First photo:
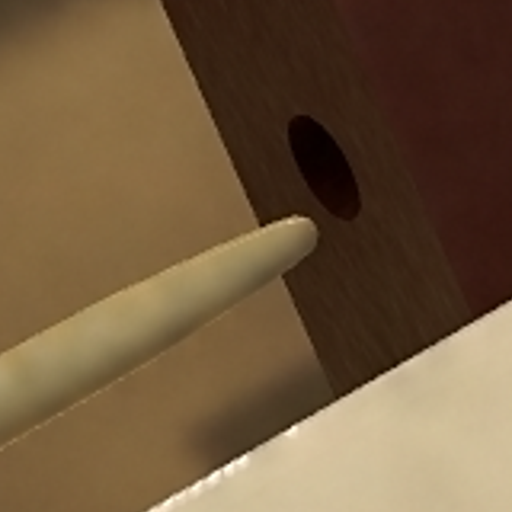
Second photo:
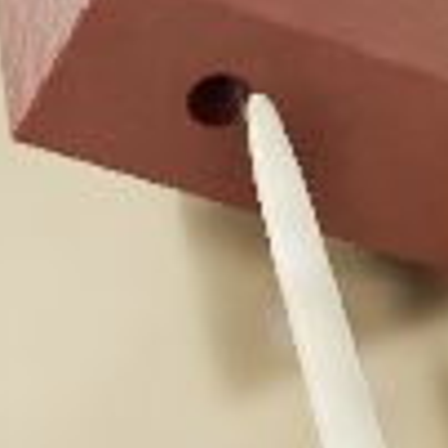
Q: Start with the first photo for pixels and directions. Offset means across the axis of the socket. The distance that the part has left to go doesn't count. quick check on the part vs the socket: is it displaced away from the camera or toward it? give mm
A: toward the camera, 3.7 mm
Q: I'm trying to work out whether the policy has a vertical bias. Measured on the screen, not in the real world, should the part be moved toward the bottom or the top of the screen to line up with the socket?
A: Top
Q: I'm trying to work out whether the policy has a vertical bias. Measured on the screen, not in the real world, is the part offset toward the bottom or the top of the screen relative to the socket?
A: Bottom
